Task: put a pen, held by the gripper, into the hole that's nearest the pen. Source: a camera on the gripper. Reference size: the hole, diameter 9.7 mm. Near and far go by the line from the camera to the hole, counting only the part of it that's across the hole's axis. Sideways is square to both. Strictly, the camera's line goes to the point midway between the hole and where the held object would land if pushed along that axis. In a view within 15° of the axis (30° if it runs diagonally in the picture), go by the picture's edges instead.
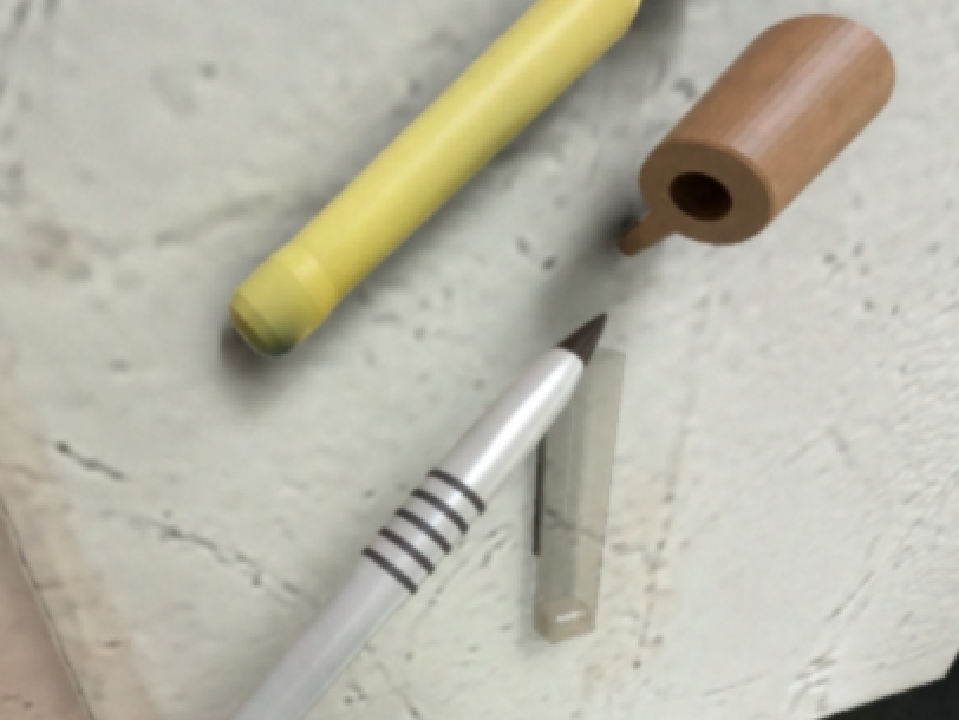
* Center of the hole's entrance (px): [699, 197]
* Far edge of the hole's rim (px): [684, 213]
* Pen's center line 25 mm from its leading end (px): [503, 435]
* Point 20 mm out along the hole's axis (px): [600, 301]
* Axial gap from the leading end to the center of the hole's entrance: 22.5 mm
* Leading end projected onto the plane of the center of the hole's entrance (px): [721, 192]
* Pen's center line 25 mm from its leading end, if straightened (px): [489, 435]

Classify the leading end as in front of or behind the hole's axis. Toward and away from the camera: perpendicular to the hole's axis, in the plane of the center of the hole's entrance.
In front

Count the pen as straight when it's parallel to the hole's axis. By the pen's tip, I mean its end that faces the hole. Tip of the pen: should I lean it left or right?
Right.

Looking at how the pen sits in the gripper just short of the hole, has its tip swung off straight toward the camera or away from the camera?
Its tip has swung 11° away from the camera.

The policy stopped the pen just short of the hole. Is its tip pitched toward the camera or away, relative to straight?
Its tip is pitched away from the camera.
